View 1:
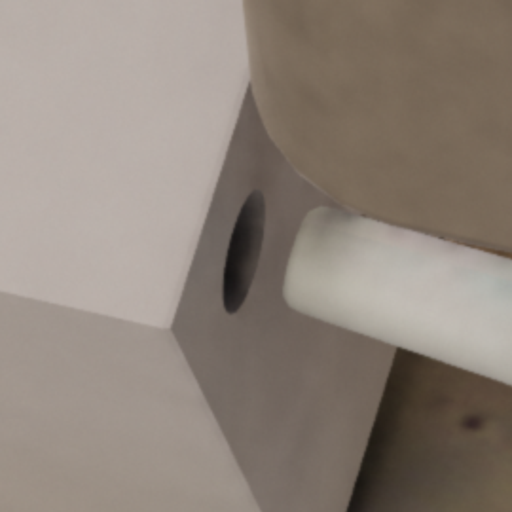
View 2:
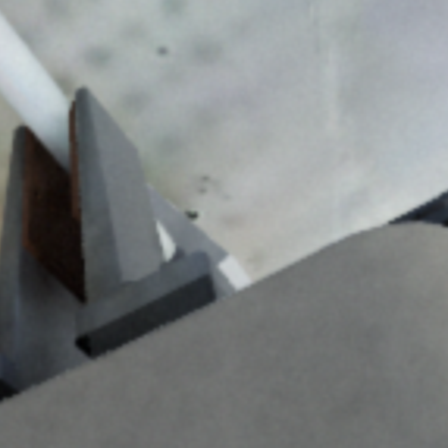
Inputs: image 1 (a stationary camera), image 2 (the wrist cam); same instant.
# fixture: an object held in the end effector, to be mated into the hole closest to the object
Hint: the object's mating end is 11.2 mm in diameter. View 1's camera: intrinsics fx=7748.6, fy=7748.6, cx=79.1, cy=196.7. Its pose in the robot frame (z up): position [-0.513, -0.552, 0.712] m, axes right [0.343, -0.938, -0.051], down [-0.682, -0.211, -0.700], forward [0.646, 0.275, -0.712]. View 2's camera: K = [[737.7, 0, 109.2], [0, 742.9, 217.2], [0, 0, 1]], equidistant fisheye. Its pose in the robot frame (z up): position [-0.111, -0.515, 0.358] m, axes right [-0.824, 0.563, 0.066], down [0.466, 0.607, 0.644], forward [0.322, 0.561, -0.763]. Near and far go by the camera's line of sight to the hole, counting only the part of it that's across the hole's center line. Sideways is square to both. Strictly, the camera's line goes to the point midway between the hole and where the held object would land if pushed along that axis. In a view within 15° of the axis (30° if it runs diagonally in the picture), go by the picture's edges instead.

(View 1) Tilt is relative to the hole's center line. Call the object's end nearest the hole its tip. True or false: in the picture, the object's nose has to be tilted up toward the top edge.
False
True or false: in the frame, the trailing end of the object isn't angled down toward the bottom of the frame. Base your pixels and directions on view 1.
False
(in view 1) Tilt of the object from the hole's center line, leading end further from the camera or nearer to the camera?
Nearer
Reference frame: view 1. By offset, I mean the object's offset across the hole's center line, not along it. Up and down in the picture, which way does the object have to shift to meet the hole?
Down
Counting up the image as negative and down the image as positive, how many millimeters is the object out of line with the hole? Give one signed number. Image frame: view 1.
-1 mm
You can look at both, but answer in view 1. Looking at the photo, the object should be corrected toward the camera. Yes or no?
No
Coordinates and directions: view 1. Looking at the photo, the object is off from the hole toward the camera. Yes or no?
Yes
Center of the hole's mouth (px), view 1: (244, 251)
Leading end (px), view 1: (295, 253)
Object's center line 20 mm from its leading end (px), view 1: (500, 317)
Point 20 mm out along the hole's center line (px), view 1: (449, 298)
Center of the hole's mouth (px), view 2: (170, 263)
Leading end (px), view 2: (162, 256)
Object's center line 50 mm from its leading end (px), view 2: (63, 134)
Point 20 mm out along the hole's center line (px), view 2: (134, 223)
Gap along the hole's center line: 5 mm
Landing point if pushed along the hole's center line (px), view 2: (171, 266)
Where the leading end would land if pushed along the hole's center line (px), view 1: (242, 242)
